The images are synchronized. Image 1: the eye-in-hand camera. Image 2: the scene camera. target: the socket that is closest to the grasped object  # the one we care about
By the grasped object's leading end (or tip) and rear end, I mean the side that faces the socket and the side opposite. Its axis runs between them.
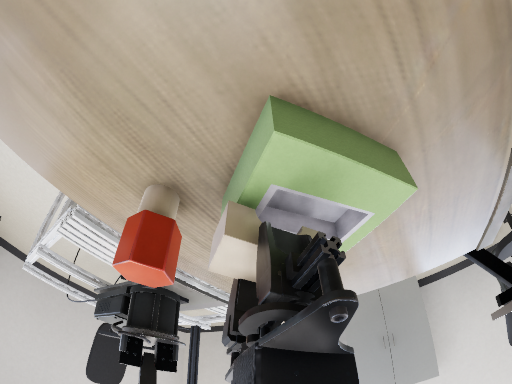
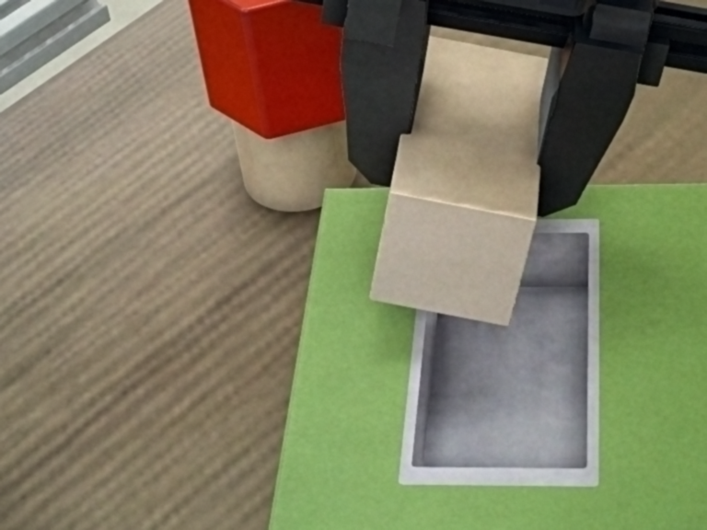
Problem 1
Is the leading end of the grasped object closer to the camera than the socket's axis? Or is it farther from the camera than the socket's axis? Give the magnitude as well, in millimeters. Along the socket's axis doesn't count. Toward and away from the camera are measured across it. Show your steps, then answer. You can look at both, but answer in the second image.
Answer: The second image: leading end at (451, 225), socket at (505, 343)
The first image: leading end at (268, 234), socket at (313, 219)
Let g be the gap along the axis, d the offset away from the second image's camera, and s the offset to the right in the second image
s ≈ -9.6 mm
In the second image it looks 26.7 mm out along the axis: 0.69 g + 0.72 d + 0.01 s = 26.7
In the first image it looks 4.3 mm out along the axis: 0.82 g - 0.3 d - 0.49 s = 4.3
Solving: g = 9.7 mm, d = 27.9 mm
Answer: farther, 27.9 mm

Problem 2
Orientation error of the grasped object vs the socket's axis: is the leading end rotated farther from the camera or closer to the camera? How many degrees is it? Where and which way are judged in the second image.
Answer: closer, 5°

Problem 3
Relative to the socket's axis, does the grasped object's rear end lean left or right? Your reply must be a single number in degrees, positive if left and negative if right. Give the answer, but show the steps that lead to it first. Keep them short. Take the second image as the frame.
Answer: Leading end at (451, 225)
20 mm back along its center line: (467, 151)
If it were straight, that would be at (444, 156)
The difference has a component of 23.3 px right
At about 4.69 px/mm, that's 23.3 / 4.69 = 5.0 mm
Its rear end leans asin(5.0 / 20) = 14° that way, so its leading end points left
Answer: -14

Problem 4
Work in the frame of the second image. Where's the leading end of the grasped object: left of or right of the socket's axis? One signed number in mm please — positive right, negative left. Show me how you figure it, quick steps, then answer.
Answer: Leading end at (451, 225), socket at (505, 343)
Gap along the axis ≈ 9.8 mm
Pushed straight in, it lands at (454, 257)
Its miss has a component of 43.9 px left
Scale that way ≈ 4.58 px/mm
Offset = 43.9 / 4.58 = 9.6 mm
Answer: -9.6

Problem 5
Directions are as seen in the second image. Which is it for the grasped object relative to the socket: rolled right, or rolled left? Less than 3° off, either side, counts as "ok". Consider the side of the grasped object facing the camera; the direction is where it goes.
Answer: ok

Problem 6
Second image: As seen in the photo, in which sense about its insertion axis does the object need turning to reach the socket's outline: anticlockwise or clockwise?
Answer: anticlockwise
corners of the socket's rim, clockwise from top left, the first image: (277, 188), (368, 214), (338, 240), (254, 223)
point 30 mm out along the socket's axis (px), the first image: (320, 260)
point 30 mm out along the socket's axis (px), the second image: (498, 240)
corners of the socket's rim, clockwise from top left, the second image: (434, 234), (588, 232), (586, 468), (411, 466)
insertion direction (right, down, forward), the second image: [0.11, 0.72, 0.69]
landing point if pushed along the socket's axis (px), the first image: (268, 221)

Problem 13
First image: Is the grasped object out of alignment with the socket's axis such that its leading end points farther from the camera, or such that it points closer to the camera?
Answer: farther

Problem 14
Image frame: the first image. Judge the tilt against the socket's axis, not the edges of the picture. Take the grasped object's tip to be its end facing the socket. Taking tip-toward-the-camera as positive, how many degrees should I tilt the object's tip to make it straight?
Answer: 15 degrees

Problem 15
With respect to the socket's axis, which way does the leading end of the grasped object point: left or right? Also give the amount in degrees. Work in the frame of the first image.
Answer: left, 1°
